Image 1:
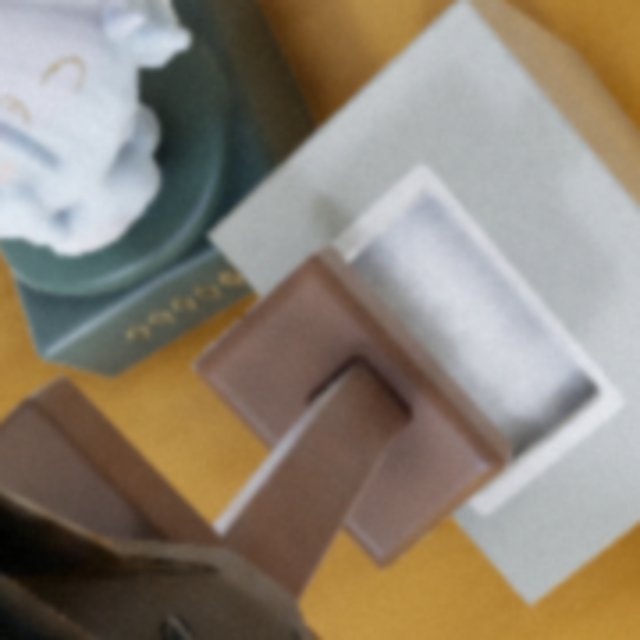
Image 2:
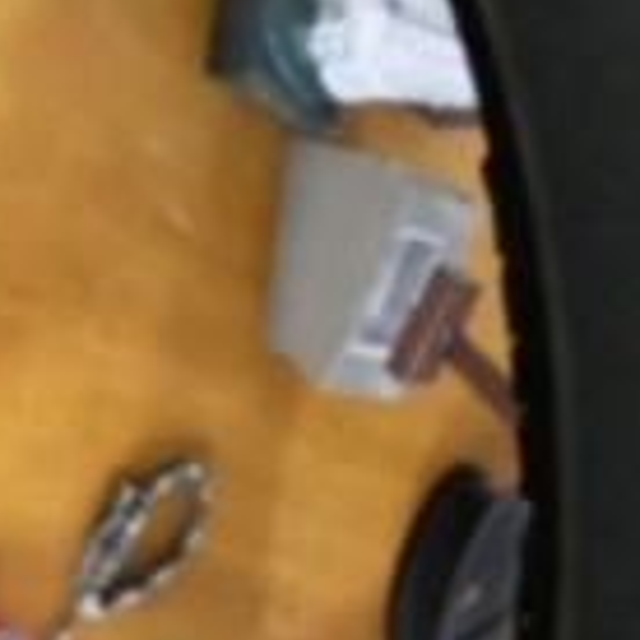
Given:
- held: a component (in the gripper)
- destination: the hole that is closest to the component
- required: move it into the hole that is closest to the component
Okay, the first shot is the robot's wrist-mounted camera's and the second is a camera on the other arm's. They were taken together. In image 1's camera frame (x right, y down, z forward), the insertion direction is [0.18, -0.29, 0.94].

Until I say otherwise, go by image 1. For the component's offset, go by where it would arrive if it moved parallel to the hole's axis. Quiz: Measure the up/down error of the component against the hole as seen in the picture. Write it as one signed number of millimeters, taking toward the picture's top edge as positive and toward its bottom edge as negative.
-5.8 mm

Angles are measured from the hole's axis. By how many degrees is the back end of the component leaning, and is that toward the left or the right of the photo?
5°, toward the right.
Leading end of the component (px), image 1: [362, 399]
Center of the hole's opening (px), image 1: [453, 344]
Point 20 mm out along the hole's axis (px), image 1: [430, 366]
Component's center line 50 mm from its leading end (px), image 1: [304, 471]
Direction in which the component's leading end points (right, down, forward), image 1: [0.09, -0.29, 0.95]
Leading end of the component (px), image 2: [423, 316]
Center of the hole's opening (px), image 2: [397, 294]
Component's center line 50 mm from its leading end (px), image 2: [495, 391]
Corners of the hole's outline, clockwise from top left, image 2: [403, 235], [438, 244], [391, 350], [354, 344]
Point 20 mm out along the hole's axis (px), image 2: [425, 319]
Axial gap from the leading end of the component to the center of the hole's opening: 25.8 mm
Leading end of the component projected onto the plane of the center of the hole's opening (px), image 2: [387, 284]
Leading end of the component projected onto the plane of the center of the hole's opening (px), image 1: [396, 370]

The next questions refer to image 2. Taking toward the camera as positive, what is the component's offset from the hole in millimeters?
13.6 mm

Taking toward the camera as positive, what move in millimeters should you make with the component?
-13.6 mm

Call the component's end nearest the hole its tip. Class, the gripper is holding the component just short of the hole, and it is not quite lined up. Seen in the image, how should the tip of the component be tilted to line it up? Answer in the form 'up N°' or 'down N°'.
down 2°

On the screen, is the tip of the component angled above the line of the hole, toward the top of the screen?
Yes
